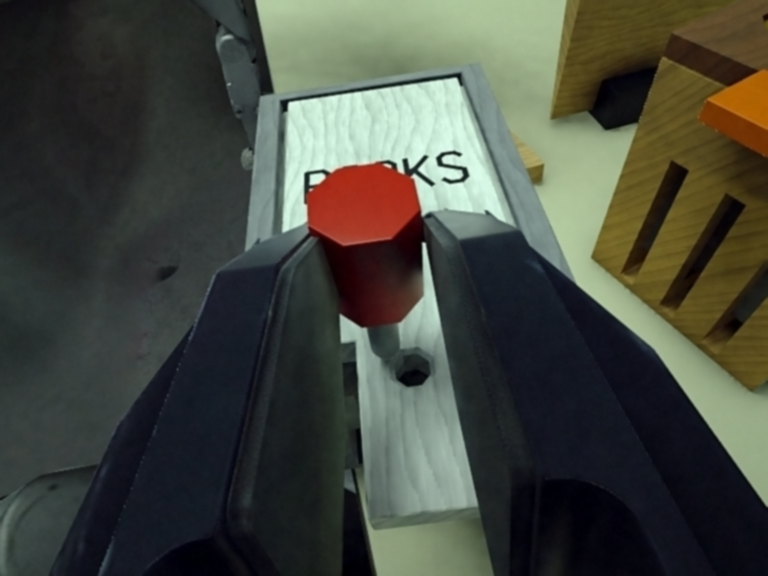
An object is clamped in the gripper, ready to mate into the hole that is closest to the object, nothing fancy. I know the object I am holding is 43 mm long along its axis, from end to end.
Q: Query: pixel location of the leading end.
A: (386, 354)
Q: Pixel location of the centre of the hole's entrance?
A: (411, 367)
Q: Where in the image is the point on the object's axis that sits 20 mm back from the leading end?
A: (377, 298)
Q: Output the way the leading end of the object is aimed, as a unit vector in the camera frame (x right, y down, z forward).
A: [0.08, 0.59, 0.81]
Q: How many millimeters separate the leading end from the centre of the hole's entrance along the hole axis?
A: 0.3 mm
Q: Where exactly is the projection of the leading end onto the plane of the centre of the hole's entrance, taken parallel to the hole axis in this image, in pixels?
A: (387, 354)
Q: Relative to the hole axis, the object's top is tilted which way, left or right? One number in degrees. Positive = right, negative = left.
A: 1
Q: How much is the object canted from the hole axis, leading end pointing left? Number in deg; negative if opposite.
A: 1
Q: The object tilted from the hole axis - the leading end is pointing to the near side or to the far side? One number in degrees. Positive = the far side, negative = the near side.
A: 1
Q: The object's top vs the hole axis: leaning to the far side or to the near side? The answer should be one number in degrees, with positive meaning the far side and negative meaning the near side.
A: -1
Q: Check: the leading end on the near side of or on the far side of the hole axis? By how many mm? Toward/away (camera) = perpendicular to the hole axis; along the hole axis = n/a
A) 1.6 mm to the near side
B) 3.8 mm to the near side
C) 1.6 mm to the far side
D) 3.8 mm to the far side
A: D
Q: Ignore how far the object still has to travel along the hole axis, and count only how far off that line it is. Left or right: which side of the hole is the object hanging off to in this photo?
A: left
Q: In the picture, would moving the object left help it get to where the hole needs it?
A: No
